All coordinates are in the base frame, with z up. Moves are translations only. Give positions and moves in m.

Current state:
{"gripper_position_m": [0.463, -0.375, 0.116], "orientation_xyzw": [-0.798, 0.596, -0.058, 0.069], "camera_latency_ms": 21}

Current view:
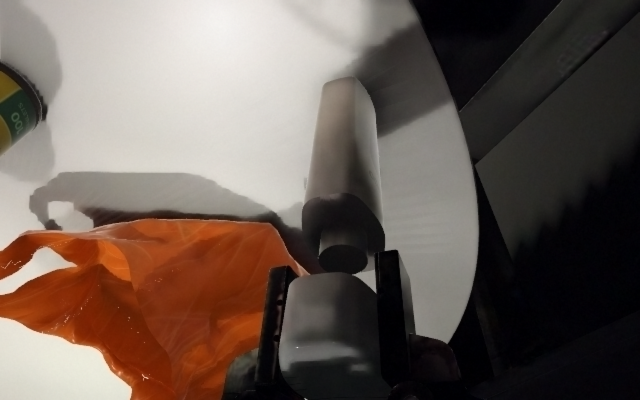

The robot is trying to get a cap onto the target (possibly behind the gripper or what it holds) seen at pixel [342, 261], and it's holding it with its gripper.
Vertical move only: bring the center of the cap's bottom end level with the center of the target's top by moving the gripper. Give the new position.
[0.463, -0.375, 0.093]

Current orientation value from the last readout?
[-0.798, 0.596, -0.058, 0.069]

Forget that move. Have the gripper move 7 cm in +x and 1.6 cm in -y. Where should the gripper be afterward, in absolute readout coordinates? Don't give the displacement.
[0.533, -0.391, 0.116]
